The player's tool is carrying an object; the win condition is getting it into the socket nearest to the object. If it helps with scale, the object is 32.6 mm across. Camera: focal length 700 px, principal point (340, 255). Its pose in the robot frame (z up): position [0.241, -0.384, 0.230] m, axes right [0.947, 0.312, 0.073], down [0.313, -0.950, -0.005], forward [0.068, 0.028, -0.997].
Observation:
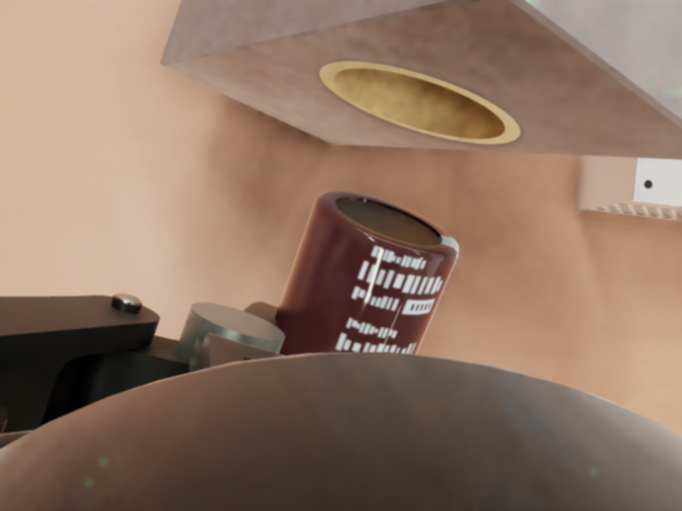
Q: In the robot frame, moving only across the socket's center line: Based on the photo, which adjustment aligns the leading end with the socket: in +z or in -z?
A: -z

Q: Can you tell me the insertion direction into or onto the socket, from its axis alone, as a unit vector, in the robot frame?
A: [0.00, 1.00, 0.00]

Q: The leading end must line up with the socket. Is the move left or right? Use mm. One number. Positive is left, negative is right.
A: 2

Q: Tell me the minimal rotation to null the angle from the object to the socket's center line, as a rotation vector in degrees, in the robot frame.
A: [-21, 0, 0]

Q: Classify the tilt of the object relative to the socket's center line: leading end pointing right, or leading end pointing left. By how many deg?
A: Right, 3 deg

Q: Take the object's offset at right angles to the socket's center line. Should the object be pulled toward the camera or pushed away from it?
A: pushed

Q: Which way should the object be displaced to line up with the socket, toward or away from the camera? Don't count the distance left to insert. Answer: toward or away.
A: away

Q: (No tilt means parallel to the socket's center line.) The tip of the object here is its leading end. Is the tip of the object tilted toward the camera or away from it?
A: toward

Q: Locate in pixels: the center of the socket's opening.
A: (418, 106)

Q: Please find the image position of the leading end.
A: (389, 219)

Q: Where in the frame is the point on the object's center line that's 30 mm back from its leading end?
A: (343, 338)

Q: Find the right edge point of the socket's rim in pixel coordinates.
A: (503, 133)

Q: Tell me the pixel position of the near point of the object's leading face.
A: (381, 239)

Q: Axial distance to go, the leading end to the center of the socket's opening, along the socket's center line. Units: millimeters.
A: 25 mm

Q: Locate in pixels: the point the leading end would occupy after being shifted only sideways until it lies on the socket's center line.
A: (381, 217)

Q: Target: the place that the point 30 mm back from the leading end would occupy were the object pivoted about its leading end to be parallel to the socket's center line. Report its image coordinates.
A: (345, 353)

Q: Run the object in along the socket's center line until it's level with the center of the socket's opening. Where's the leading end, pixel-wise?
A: (426, 106)
